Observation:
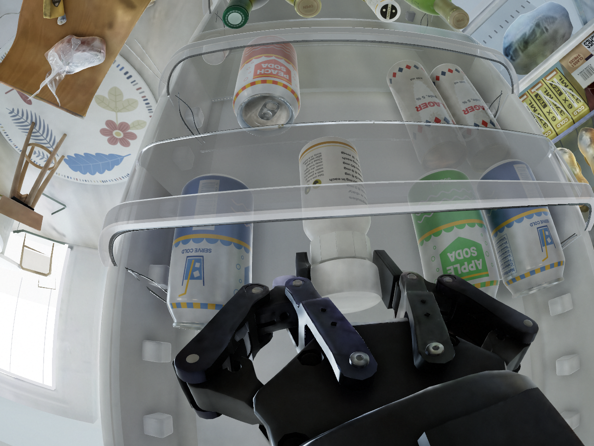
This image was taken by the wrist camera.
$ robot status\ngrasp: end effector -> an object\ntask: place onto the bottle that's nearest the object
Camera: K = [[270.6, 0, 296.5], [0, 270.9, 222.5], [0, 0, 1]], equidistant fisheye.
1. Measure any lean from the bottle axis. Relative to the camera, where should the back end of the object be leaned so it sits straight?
Away from the camera
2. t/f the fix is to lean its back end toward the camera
false
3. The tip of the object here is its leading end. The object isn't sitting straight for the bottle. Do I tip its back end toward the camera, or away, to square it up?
Away
